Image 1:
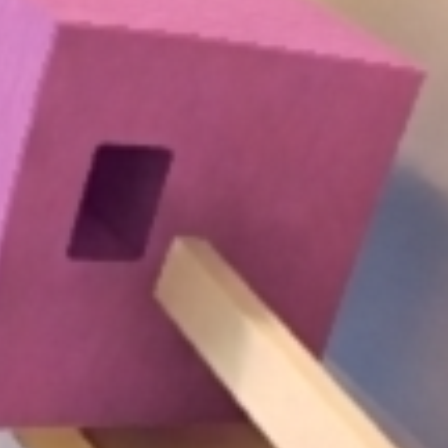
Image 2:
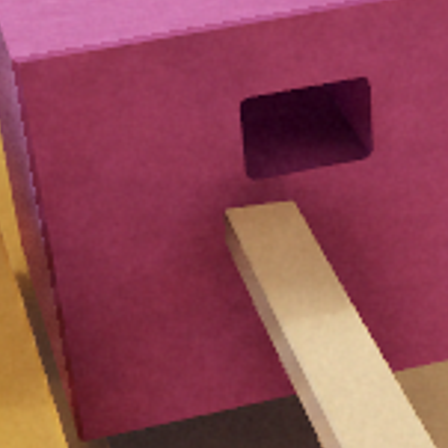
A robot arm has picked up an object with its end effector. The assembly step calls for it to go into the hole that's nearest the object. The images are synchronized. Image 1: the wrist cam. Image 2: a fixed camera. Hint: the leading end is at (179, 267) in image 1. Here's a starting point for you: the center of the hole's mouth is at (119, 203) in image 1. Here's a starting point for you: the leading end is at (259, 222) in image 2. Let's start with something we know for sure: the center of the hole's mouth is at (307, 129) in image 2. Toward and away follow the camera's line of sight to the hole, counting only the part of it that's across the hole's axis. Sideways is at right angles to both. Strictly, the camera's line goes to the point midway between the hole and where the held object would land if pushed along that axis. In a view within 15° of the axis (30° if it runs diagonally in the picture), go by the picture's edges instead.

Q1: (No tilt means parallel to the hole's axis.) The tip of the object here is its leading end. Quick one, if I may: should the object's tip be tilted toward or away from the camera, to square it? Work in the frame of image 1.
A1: Toward
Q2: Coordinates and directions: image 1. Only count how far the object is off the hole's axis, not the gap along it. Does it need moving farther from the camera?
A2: No.
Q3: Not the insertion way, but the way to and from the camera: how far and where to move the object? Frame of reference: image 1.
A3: 8.2 mm closer to the camera
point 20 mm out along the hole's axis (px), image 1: (217, 298)
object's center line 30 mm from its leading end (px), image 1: (328, 422)
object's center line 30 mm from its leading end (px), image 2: (381, 421)
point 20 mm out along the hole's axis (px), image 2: (386, 254)
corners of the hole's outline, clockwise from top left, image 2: (238, 99), (369, 75), (373, 157), (246, 182)
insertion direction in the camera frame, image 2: [-0.30, -0.54, 0.78]
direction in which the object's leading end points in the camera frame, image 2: [-0.32, -0.50, 0.80]
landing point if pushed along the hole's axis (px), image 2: (253, 210)
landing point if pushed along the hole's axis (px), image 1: (170, 259)
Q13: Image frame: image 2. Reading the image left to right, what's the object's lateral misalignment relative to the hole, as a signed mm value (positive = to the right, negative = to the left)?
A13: -7.0 mm
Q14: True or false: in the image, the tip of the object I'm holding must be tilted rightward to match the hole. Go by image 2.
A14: True
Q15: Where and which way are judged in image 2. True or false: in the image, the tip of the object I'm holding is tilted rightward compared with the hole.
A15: False
